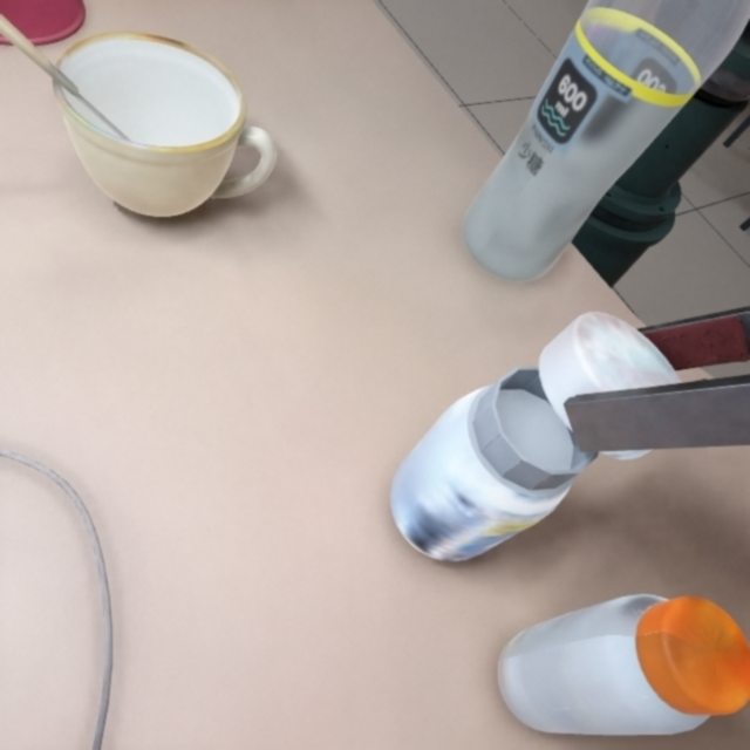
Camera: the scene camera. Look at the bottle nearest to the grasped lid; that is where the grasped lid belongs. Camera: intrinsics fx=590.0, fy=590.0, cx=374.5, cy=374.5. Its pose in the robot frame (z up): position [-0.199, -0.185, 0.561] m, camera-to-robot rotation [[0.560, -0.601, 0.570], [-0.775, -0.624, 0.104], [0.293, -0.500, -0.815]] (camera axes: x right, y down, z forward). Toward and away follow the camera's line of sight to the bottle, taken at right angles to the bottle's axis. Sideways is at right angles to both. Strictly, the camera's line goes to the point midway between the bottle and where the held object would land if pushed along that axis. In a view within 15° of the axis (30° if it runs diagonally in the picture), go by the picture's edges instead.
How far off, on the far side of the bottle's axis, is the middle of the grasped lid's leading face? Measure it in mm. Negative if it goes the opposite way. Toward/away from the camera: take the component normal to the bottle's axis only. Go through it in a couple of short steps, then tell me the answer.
Leading end at (593, 398), bottle at (547, 418)
Gap along the axis ≈ 10.1 mm
Pushed straight on, it lands at (577, 410)
Its miss has a component of 27.1 px away from the camera
Scale that way ≈ 1.94 px/mm
Offset = 27.1 / 1.94 = 14.0 mm
Answer: 14.0
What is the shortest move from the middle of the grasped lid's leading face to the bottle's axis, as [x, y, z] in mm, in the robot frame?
[-12.3, 8.2, 0.0]
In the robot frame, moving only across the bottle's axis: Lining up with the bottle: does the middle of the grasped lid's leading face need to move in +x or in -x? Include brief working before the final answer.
Move down in the image ≈ -4.9 mm, along [-0.25, -0.97, 0.00]
Move away from the camera ≈ -14.0 mm, along [0.97, -0.25, 0.00]
x: -4.9 × -0.25 + -14.0 × 0.97 = -12.4 mm
Answer: -x
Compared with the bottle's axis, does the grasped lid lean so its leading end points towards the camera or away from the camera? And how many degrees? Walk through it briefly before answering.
If it were straight, the grasped lid would be seen about 47° from end-on
It's seen about 60° from end-on
Its rear end leans 60 - 47 = 13° away from the camera, so its leading end points towards the camera
Answer: 13° towards
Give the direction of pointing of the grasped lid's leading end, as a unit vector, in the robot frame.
[-0.20, 0.07, -0.98]
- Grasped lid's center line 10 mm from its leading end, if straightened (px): (610, 385)
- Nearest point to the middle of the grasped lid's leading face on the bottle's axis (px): (562, 405)
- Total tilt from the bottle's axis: 12°
